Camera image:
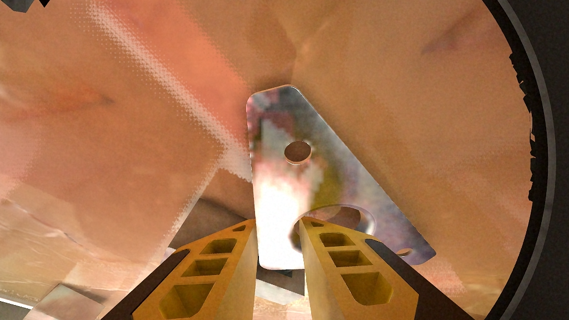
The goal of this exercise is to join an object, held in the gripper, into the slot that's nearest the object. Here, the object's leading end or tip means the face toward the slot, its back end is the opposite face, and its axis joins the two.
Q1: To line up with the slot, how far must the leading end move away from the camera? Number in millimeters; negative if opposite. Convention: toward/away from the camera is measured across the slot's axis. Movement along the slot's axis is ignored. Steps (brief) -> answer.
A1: Leading end at (264, 266), slot at (268, 265)
Gap along the axis ≈ 3.3 mm
Pushed straight in, it lands at (261, 268)
Its miss has a component of 7.8 px nearer to the camera
Scale that way ≈ 1.47 px/mm
Offset = 7.8 / 1.47 = 5.3 mm
Answer: 5.3

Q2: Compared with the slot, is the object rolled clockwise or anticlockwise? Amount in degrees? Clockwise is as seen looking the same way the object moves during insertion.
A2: 6° anticlockwise

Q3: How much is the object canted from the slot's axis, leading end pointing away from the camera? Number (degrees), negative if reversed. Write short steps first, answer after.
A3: If it were straight, the object would be seen about 32° from end-on
It's seen about 47° from end-on
Its back end leans 47 - 32 = 15° further from the camera, so its leading end points nearer to the camera
Answer: -15
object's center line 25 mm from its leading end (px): (295, 250)
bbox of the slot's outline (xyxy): [242, 251, 292, 278]
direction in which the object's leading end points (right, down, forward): [-0.73, 0.58, 0.36]
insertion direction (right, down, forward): [-0.53, 0.65, 0.54]
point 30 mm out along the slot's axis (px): (295, 246)
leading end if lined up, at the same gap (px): (271, 263)
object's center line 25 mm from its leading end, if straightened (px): (286, 251)
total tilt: 16°
